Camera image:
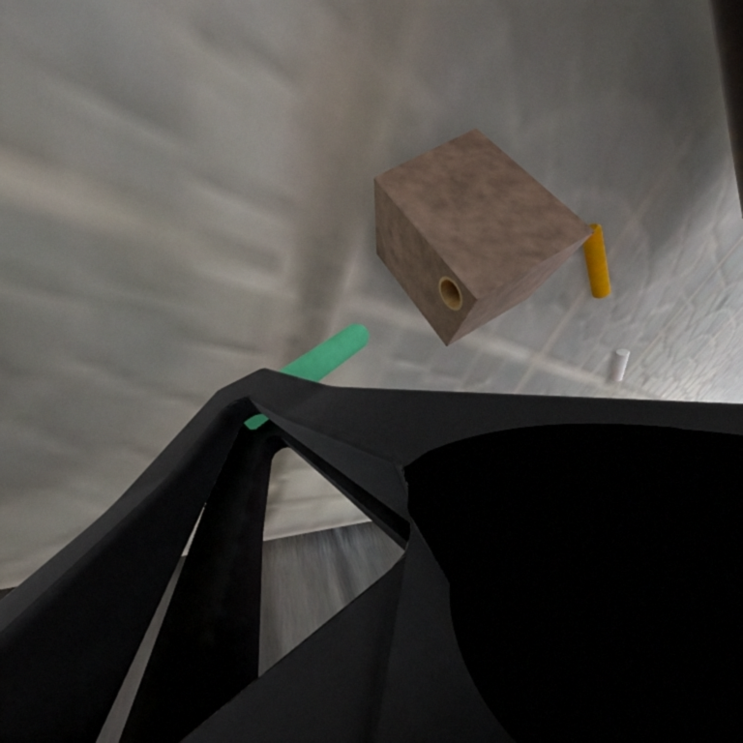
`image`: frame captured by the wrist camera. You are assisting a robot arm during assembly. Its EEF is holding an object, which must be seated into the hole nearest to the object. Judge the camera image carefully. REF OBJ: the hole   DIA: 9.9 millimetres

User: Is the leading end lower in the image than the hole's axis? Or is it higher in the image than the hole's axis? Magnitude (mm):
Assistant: higher, 3 mm

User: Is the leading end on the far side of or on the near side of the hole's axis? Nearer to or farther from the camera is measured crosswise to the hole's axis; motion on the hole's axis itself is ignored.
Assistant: far side

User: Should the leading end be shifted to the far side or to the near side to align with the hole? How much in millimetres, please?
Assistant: near side, 5 mm

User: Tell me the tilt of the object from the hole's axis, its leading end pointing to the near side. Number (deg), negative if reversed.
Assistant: -18.8

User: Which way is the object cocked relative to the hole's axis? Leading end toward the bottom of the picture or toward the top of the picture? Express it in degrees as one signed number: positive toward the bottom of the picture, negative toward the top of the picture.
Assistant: -5.4

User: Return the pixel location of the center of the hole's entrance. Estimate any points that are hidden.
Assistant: [450, 293]

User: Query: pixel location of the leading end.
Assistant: [363, 331]

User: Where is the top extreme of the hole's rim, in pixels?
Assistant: [443, 280]

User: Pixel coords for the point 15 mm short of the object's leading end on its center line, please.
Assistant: [329, 355]

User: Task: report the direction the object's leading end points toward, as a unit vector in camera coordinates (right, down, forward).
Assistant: [0.71, -0.57, 0.40]

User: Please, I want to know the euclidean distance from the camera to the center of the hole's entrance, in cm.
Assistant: 8.8 cm

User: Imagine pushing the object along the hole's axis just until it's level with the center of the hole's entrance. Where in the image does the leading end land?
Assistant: [439, 289]
